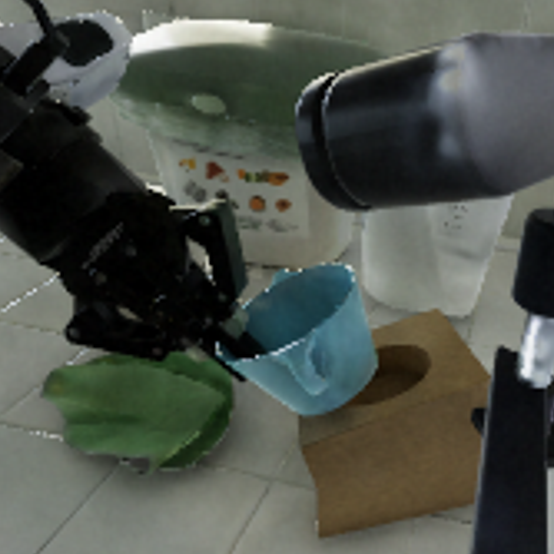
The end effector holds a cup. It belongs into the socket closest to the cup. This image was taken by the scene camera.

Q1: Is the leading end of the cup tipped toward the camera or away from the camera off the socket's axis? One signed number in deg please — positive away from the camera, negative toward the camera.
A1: 6
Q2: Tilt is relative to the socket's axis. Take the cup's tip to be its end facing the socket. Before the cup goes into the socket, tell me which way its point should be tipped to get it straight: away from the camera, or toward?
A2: Toward
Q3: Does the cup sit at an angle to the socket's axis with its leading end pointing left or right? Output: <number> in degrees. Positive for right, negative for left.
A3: 12
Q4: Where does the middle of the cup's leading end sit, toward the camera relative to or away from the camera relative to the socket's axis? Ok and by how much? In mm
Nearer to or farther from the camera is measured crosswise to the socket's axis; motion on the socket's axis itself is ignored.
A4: Unclear from this view: probably between 13.0 mm toward and 9.0 mm away. A closer look or another angle would help.
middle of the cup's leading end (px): (334, 379)
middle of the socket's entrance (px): (377, 373)
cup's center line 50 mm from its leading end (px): (296, 325)
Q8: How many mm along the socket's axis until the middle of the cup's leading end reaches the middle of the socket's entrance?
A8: Can't tell exactly at this size: probably 0 to 32 mm. A closer look would help.
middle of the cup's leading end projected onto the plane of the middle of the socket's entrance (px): (339, 391)
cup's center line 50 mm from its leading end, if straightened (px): (311, 315)
